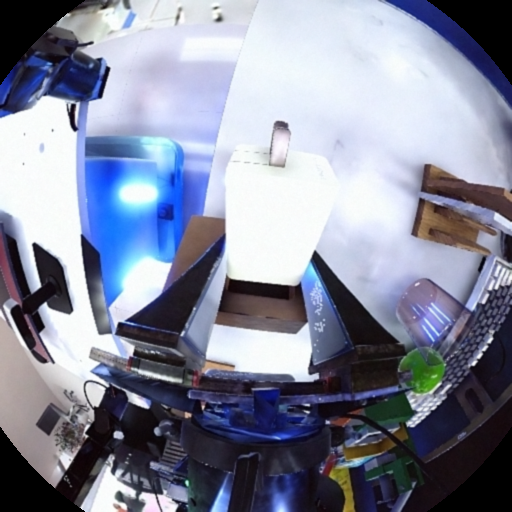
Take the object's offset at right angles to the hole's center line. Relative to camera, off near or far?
Far

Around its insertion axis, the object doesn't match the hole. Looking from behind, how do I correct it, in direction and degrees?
Clockwise by 1.5°

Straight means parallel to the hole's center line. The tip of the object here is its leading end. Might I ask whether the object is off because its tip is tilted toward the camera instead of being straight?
Yes

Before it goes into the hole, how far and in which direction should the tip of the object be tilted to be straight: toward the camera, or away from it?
4.5° away from the camera
